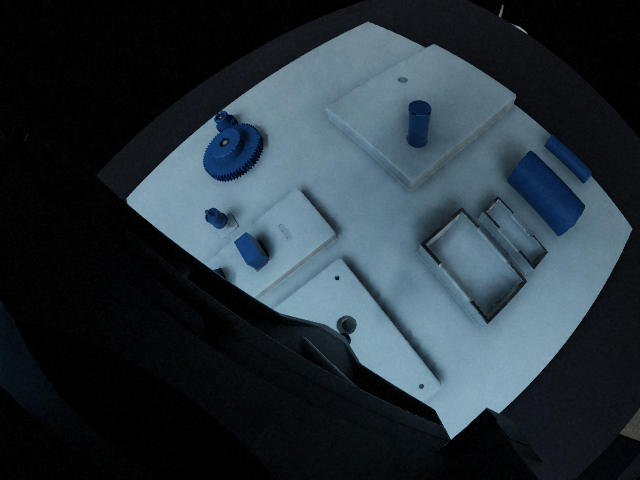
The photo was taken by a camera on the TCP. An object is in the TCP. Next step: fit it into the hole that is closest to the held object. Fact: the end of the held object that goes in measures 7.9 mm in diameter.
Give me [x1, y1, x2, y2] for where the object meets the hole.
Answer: [290, 280, 390, 380]
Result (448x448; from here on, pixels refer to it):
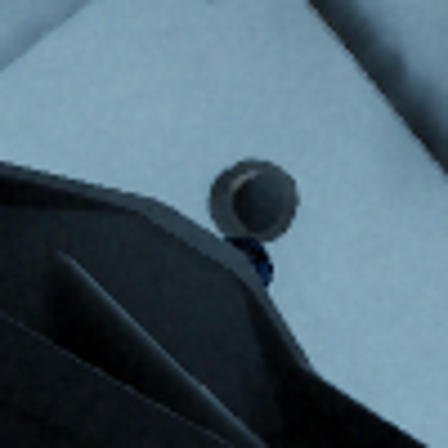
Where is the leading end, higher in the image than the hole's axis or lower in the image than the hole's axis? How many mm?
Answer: Lower, 8.3 mm
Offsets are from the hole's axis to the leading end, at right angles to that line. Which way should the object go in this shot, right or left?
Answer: It should go left.
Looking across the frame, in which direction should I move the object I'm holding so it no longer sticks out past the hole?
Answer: To the left.
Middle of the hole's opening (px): [253, 202]
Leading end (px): [241, 269]
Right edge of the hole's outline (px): [284, 201]
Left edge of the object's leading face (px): [210, 269]
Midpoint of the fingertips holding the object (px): [143, 283]
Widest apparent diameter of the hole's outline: 62 px
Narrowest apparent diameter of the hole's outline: 60 px
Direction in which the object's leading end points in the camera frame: [0.48, 0.24, 0.84]
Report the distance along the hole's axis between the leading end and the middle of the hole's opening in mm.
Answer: Can't tell exactly when looking along the axis: roughly 26 to 45 mm. A side view would settle it.
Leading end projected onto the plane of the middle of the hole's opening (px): [278, 259]
